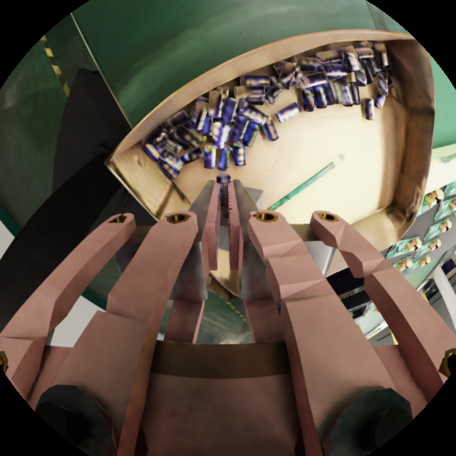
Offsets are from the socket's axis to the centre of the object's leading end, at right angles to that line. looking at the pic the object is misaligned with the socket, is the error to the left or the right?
to the left

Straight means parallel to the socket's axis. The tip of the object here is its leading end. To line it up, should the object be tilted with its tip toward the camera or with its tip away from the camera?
Tilt it 8.8° with its tip away from the camera.

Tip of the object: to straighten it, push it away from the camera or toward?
Away
